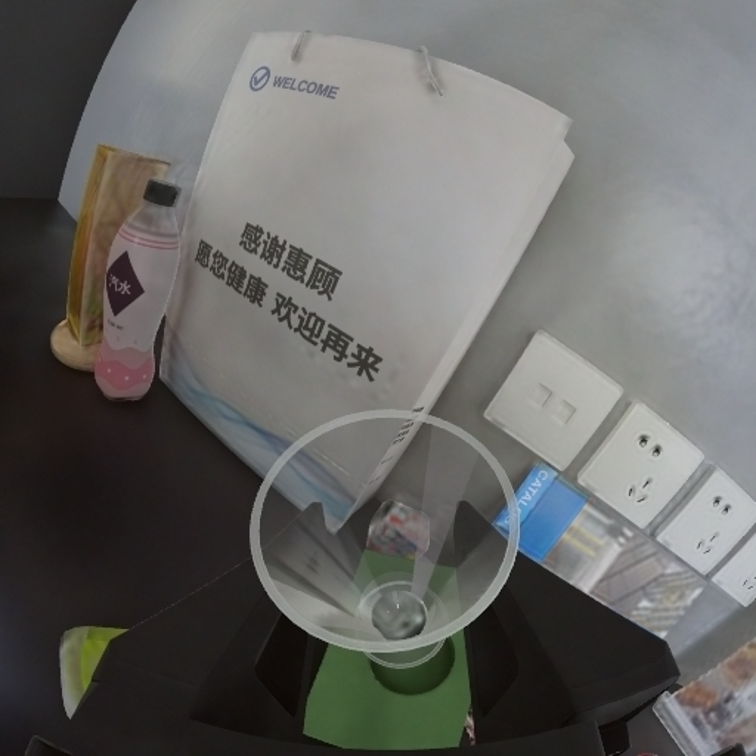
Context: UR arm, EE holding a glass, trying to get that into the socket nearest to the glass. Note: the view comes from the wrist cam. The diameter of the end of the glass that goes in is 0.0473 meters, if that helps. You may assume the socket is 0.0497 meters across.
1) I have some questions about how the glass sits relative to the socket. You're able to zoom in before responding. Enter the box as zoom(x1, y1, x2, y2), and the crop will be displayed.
zoom(170, 310, 570, 710)
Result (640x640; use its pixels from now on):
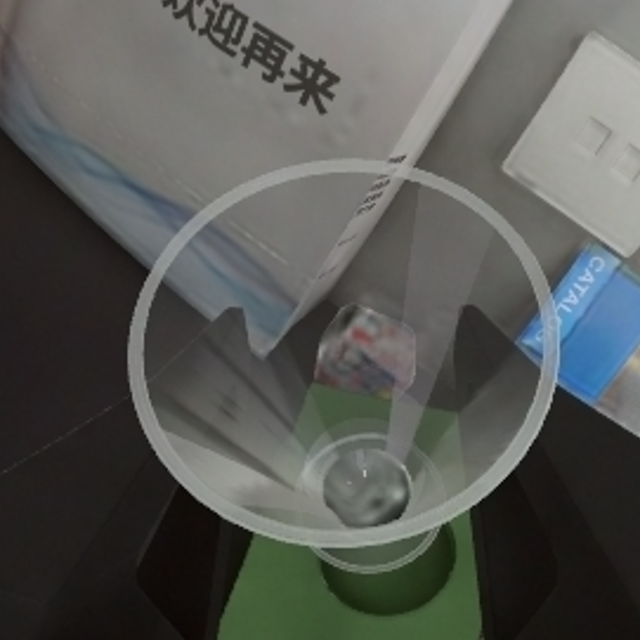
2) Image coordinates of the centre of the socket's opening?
(386, 551)
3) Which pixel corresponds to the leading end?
(369, 502)
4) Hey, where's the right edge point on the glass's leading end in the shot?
(445, 497)
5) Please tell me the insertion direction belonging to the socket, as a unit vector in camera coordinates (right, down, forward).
[0.08, 0.77, 0.64]
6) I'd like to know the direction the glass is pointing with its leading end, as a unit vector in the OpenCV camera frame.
[0.08, 0.72, 0.69]
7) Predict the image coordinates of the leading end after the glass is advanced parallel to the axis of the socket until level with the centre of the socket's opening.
(371, 520)
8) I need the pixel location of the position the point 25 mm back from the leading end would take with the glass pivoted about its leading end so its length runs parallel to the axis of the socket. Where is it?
(366, 484)
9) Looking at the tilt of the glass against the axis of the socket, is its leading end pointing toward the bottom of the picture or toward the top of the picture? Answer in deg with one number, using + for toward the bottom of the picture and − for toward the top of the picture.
-4
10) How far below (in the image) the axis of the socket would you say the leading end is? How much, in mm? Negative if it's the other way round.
-12.5
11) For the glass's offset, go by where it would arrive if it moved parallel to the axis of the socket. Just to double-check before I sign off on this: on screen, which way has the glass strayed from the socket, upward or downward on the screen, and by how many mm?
Upward, 12.5 mm
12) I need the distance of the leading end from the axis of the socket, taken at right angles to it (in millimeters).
13.4 mm
